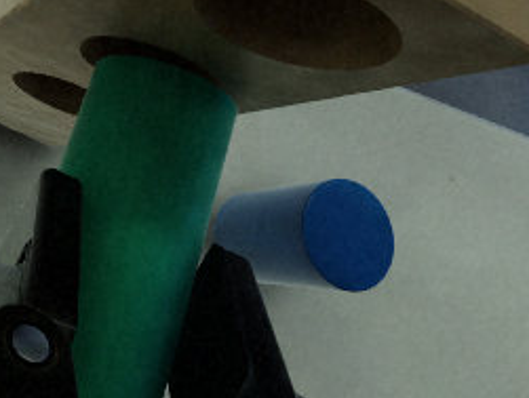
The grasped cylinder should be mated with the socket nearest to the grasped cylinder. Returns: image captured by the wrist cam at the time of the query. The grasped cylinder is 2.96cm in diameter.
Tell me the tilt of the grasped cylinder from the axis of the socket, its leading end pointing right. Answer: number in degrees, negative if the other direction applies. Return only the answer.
0.5
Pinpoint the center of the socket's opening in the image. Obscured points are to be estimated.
[149, 71]
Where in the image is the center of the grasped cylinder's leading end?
[165, 87]
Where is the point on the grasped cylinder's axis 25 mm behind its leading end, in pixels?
[127, 211]
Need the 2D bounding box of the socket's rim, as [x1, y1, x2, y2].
[79, 36, 222, 103]
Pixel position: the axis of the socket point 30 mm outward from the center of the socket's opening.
[102, 217]
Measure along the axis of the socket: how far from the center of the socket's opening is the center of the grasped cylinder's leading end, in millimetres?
2.6 mm
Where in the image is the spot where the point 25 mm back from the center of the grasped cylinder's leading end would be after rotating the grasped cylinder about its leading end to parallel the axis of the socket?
[128, 211]
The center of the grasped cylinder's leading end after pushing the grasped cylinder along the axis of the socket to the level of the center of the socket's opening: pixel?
[169, 75]
